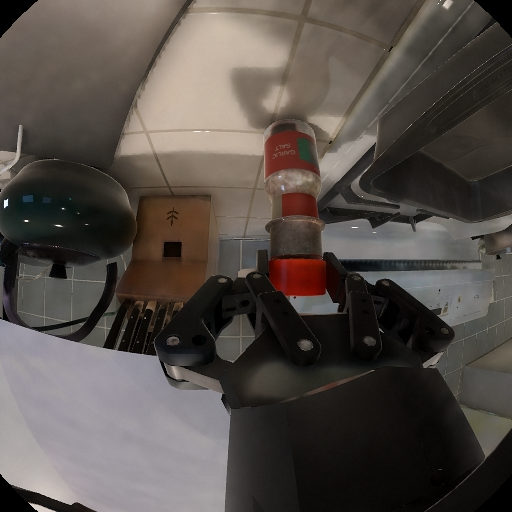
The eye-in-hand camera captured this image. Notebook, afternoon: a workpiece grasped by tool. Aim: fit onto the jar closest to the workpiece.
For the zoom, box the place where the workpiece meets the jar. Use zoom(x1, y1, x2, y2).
zoom(270, 230, 370, 330)
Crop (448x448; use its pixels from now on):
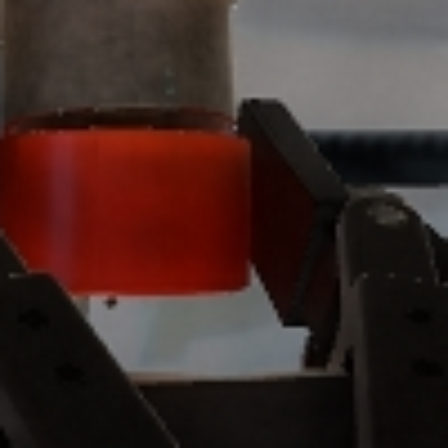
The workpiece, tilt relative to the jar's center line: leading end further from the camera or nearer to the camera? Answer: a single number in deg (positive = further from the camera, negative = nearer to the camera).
-3.8
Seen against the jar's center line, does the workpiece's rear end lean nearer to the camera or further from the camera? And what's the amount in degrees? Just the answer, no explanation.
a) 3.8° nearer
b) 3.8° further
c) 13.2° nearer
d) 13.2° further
b
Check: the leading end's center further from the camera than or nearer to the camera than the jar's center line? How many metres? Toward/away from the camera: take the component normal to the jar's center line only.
Can't tell exactly from this view: somewhere between 0.001 m nearer and 0.017 m further. I'd look again from closer, or from another side.
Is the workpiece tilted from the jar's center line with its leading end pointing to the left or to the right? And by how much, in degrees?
1.7° right
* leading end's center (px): (117, 142)
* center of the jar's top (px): (119, 128)
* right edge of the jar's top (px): (237, 124)
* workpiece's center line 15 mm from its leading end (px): (117, 236)
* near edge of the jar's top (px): (119, 105)
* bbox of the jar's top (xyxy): [1, 105, 236, 147]
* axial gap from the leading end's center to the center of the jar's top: 0.002 m
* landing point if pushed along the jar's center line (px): (117, 130)
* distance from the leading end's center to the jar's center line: 0.002 m
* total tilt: 4.2°
